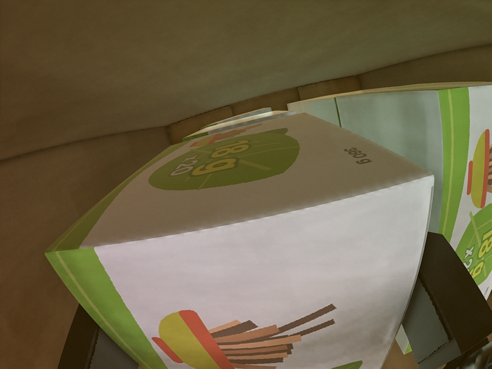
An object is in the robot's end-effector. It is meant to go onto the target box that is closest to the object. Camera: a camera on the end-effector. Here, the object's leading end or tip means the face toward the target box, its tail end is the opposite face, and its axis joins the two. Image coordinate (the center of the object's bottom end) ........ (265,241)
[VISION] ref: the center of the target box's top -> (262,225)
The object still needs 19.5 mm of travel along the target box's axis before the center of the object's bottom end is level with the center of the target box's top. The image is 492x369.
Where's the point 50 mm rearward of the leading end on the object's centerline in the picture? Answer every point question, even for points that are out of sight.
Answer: (270,305)
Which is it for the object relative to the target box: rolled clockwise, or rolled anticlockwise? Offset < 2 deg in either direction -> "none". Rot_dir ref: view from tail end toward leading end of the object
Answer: none
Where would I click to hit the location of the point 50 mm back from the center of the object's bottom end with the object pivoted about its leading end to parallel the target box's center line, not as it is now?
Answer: (273,299)
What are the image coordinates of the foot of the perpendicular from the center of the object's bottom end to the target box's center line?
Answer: (264,240)
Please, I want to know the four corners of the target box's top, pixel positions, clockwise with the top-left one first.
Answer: (181,138), (295,110), (321,285), (237,303)
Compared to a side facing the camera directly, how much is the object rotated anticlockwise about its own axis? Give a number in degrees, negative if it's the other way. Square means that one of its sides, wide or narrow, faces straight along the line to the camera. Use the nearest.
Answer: 8
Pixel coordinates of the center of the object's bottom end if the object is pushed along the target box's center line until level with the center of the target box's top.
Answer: (262,226)
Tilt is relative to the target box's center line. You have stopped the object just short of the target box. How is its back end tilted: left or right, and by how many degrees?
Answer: Left, 2°
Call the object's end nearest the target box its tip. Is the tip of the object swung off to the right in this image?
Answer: Yes.
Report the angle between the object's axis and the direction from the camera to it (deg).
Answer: 36 deg
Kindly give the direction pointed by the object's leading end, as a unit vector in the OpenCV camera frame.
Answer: [0.02, -0.38, 0.93]
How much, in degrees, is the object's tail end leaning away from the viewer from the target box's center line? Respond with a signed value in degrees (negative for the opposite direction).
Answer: 4
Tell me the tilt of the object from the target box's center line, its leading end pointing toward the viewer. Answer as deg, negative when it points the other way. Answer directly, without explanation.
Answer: 4
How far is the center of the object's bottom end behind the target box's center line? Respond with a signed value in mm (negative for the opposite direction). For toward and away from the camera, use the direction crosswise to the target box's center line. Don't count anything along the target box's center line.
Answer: 1
